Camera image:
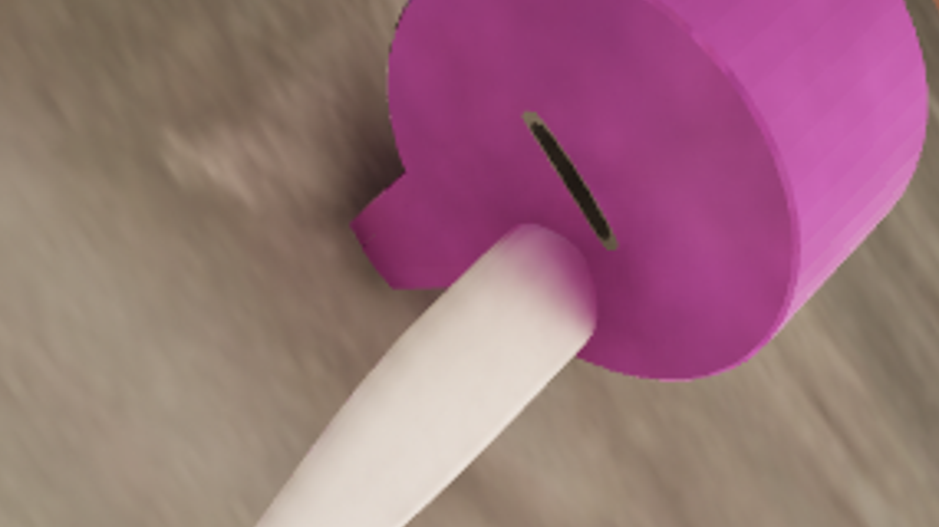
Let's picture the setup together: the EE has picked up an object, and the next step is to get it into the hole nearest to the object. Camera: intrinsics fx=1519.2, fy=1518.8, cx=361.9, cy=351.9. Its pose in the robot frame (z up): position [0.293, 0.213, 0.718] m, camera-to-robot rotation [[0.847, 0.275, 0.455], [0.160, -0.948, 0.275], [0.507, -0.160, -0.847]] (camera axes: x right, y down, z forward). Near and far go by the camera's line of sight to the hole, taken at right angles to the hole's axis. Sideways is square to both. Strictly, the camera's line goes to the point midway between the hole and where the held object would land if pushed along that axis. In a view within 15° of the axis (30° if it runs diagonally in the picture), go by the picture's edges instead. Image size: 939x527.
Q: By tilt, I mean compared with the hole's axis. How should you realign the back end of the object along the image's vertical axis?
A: Tilt it up

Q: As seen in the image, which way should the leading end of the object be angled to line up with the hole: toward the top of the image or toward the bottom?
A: bottom

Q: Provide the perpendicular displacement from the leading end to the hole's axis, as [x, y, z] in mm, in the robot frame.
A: [-5.4, 4.3, -1.9]

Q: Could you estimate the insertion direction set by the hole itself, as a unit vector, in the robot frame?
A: [0.63, 0.78, 0.00]

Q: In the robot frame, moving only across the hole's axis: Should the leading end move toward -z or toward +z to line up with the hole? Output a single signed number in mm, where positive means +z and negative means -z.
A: -1.9

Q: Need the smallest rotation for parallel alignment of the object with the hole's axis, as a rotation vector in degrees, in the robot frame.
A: [2, -1, -3]

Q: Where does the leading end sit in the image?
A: (577, 253)

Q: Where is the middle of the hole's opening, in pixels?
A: (573, 181)

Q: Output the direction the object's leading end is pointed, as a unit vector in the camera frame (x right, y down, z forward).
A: [0.60, -0.61, 0.52]

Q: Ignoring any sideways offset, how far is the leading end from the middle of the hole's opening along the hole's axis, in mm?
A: 7.3 mm

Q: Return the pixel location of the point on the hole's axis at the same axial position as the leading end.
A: (538, 211)

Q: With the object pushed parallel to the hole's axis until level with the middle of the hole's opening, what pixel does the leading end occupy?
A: (612, 222)
